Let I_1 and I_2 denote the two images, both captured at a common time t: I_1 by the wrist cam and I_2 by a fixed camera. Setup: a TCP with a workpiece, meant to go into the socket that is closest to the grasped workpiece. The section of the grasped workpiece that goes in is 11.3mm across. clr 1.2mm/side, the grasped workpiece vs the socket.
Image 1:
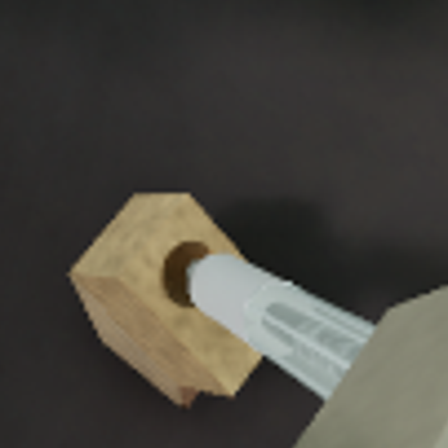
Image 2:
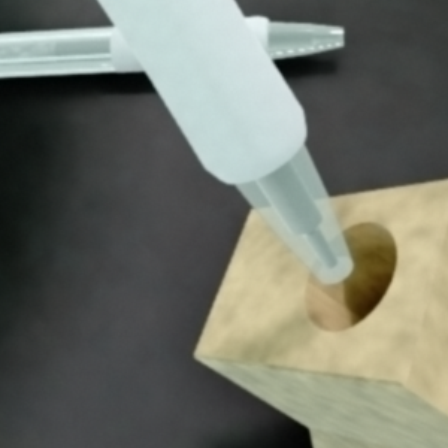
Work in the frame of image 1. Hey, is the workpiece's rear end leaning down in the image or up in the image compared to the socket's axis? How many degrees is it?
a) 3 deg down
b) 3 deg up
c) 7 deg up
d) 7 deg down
d
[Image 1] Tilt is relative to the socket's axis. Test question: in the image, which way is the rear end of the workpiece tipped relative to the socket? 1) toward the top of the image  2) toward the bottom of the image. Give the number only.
2
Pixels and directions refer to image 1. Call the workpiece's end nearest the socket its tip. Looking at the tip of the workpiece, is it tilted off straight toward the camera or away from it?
Away
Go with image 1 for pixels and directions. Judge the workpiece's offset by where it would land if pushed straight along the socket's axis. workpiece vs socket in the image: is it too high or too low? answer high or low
high
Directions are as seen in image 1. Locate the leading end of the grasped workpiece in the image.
(197, 271)
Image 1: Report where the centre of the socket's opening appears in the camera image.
(191, 274)
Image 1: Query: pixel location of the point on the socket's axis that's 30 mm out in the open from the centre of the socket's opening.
(281, 282)
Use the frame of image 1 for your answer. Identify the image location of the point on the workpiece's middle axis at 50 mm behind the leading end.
(269, 314)
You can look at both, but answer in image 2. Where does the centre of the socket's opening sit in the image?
(348, 275)
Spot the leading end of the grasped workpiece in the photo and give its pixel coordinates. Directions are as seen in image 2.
(335, 270)
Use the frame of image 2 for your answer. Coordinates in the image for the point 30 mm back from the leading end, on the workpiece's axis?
(198, 51)
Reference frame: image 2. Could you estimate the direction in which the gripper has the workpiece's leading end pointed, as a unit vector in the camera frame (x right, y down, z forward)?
[0.53, 0.80, 0.26]
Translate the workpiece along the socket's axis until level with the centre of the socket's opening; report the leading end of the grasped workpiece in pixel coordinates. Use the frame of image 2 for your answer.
(349, 280)
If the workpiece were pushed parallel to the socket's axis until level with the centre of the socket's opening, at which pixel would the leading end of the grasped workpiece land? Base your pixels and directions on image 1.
(191, 271)
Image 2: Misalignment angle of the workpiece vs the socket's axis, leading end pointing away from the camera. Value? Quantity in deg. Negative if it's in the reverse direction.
3
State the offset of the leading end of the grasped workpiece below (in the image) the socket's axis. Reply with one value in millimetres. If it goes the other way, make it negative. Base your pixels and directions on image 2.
0.4
